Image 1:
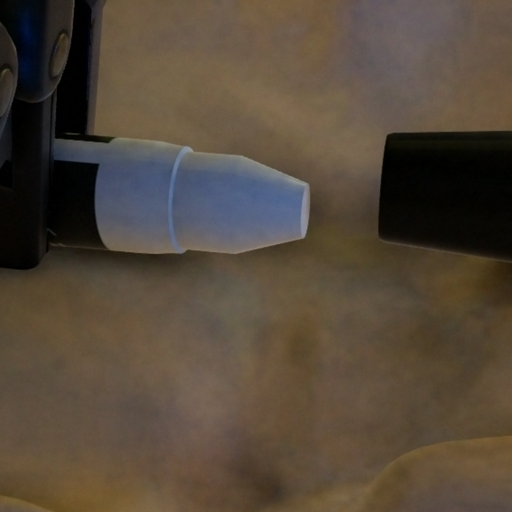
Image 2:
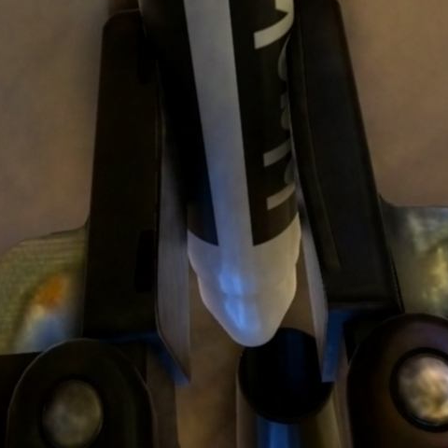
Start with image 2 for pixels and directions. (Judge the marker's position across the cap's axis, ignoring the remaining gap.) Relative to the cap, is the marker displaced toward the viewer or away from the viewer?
Away from the viewer
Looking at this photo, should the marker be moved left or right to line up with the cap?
It should be moved right.
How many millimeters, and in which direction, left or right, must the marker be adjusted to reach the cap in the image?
4.5 mm, right
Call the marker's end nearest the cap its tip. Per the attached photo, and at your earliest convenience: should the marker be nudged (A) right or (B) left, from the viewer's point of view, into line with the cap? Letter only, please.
A
